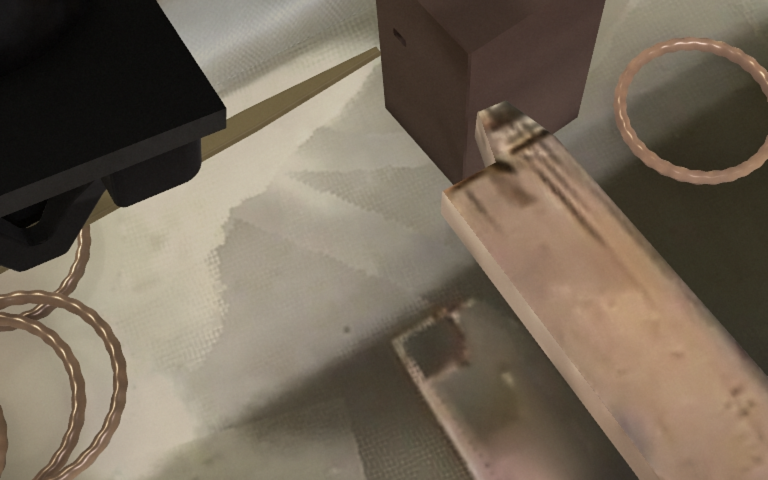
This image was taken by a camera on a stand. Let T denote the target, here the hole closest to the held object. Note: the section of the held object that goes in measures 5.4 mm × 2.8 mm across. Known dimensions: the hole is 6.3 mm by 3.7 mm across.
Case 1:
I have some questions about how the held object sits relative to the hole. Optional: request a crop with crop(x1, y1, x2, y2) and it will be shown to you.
crop(290, 0, 460, 170)
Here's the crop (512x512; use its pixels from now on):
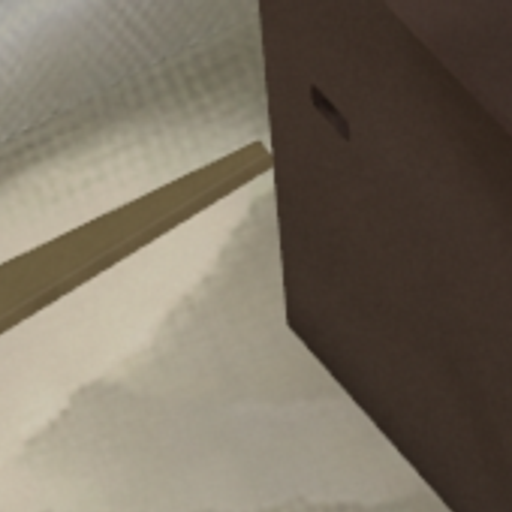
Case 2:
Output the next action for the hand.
Swing the held object's back end 4° down in the image and 2° towards the camera, pivoting on its leading end. Move the held object 4.6 mm away from the camera. Then guide it straight in.
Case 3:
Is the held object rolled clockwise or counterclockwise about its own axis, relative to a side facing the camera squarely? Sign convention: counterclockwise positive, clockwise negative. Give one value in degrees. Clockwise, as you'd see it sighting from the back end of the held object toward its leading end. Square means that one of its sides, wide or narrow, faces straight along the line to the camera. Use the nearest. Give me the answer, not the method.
+33
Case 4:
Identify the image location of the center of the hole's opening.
(330, 113)
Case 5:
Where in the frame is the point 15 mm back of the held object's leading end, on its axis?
(131, 226)
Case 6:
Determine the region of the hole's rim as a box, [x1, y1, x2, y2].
[310, 84, 350, 141]
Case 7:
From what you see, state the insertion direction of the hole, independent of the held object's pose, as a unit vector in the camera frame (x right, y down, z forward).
[0.81, -0.55, 0.21]
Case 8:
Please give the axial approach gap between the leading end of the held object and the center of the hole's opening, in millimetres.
9.1
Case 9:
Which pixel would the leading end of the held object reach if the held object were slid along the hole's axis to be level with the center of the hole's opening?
(343, 104)
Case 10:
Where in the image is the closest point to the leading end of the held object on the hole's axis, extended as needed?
(254, 161)
